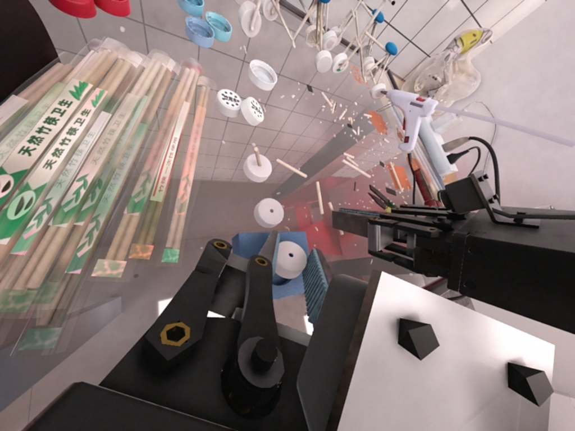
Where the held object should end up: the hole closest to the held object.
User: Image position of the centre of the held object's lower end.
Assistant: [286, 262]
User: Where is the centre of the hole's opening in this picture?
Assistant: [279, 264]
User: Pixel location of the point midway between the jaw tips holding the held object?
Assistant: [291, 253]
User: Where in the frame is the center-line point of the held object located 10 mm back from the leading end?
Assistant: [290, 255]
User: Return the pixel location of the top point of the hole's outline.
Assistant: [275, 245]
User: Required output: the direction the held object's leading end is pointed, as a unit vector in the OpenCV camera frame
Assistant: [-0.36, 0.69, 0.63]
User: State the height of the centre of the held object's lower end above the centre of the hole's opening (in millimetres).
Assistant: 6.6 mm
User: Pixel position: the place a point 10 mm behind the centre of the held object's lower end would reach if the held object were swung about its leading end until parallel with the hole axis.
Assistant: [292, 260]
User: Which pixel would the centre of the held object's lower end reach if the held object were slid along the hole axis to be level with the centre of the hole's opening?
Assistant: [282, 262]
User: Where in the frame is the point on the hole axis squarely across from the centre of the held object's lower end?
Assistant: [283, 263]
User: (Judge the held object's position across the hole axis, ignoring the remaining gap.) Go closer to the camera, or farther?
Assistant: Closer.
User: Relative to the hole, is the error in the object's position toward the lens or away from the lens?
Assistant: Away from the lens
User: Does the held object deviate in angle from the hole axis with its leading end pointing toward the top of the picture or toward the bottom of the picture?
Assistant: Down
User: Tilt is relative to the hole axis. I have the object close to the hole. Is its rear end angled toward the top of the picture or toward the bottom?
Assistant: Top
